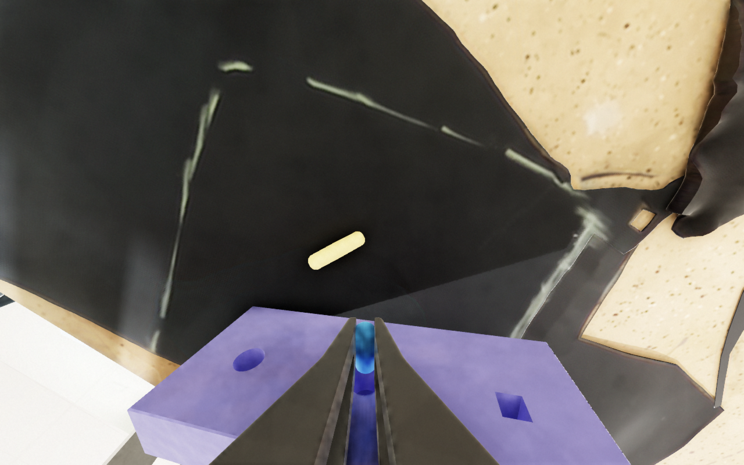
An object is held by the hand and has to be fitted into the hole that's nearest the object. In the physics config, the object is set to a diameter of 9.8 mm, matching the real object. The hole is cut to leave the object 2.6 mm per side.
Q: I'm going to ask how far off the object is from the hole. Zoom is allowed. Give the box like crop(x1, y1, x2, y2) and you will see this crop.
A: crop(300, 280, 430, 410)
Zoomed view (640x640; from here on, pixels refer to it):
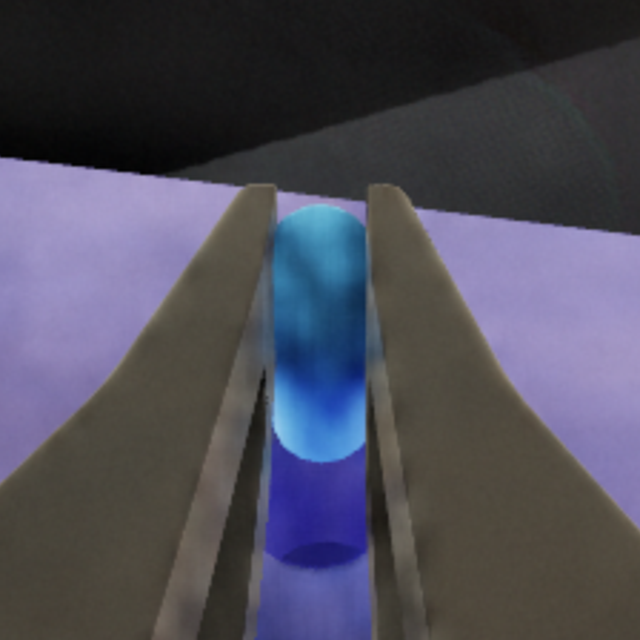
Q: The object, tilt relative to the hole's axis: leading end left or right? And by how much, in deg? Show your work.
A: Leading end at x=324, y=424
20 mm back along its center line: x=319, y=274
If it were straight, that would be at x=318, y=249
The difference has a component of 0.7 px right
At about 11.03 px/mm, that's 0.7 / 11.03 = 0.1 mm
Its tail end leans asin(0.1 / 20) = 0° that way
Answer: 0°
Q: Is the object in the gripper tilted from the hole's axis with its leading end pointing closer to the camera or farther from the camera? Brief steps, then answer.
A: If it were straight, the object would be seen about 44° from end-on
It's seen about 35° from end-on
Its tail end leans 44 - 35 = 9° closer to the camera, so its leading end points farther from the camera
Answer: Farther
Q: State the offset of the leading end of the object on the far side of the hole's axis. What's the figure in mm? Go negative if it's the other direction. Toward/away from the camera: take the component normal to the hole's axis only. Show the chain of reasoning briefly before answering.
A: Leading end at x=324, y=424, hole at x=319, y=491
Gap along the axis ≈ 3.8 mm
Pushed straight in, it lands at x=325, y=455
Its miss has a component of 35.9 px farther from the camera
Scale that way ≈ 9.11 px/mm
Offset = 35.9 / 9.11 = 3.9 mm
Answer: 3.9
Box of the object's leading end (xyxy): [274, 379, 373, 473]
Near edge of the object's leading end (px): x=326, y=472
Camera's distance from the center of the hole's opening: 12.7 cm
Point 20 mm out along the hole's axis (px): x=313, y=316
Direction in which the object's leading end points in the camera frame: [0.01, 0.91, 0.42]
